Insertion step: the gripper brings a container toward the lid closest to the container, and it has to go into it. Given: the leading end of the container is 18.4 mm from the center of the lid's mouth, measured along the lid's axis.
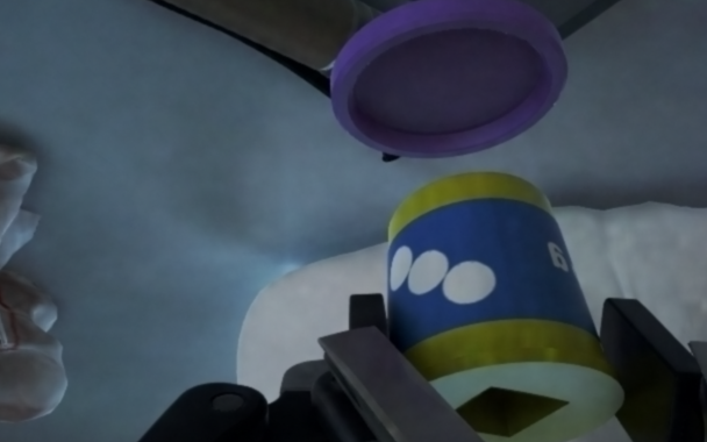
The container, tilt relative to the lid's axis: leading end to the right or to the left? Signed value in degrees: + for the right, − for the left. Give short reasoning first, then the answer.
Leading end at (468, 221)
30 mm back along its center line: (487, 336)
If it were straight, that would be at (485, 344)
The difference has a component of 3.0 px to the right
At about 4.73 px/mm, that's 3.0 / 4.73 = 0.6 mm
Its tail end leans asin(0.6 / 30) = 1° that way, so its leading end points to the left
Answer: -1

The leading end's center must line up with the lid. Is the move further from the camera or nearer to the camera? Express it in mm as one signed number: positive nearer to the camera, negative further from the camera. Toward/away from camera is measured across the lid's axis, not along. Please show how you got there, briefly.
Leading end at (468, 221), lid at (448, 97)
Gap along the axis ≈ 18.4 mm
Pushed straight in, it lands at (459, 155)
Its miss has a component of 59.0 px further from the camera
Scale that way ≈ 2.4 px/mm
Offset = 59.0 / 2.4 = 24.6 mm
Answer: +24.6

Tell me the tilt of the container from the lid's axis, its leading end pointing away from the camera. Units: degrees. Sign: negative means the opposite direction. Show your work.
Leading end at (468, 221)
30 mm back along its center line: (487, 336)
If it were straight, that would be at (485, 344)
The difference has a component of 6.7 px nearer to the camera
At about 1.48 px/mm, that's 6.7 / 1.48 = 4.5 mm
Its tail end leans asin(4.5 / 30) = 9° that way, so its leading end points further from the camera
Answer: +9

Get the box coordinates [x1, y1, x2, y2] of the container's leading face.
[388, 169, 550, 265]

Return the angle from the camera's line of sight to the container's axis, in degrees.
55°

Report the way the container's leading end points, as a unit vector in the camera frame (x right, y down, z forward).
[-0.05, -0.80, 0.60]

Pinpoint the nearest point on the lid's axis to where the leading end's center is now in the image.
(458, 169)

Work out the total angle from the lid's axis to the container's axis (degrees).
9°
